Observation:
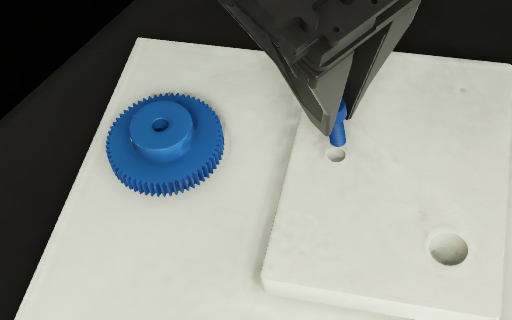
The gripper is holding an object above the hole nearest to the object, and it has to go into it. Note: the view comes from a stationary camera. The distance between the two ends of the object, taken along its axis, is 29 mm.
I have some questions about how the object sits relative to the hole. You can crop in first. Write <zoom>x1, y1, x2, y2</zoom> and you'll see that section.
<zoom>290, 80, 390, 180</zoom>
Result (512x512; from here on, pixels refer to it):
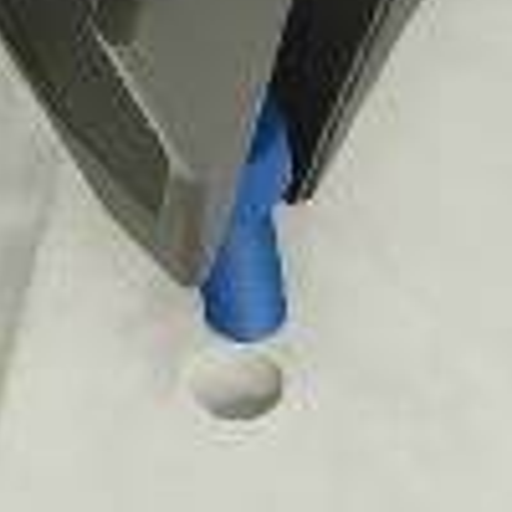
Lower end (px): (246, 312)
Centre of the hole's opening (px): (237, 382)
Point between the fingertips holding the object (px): (200, 203)
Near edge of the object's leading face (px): (246, 346)
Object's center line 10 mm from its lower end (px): (235, 249)
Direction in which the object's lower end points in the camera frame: [0.19, 0.59, 0.79]
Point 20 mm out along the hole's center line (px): (237, 256)
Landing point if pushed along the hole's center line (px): (246, 351)
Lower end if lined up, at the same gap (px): (237, 344)
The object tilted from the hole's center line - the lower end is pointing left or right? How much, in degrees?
6.2 degrees right
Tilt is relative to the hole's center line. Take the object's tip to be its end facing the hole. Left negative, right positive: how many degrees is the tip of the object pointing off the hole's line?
6.2°
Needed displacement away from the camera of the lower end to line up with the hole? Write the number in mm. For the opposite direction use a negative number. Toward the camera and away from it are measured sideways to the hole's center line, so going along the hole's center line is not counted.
-3.9
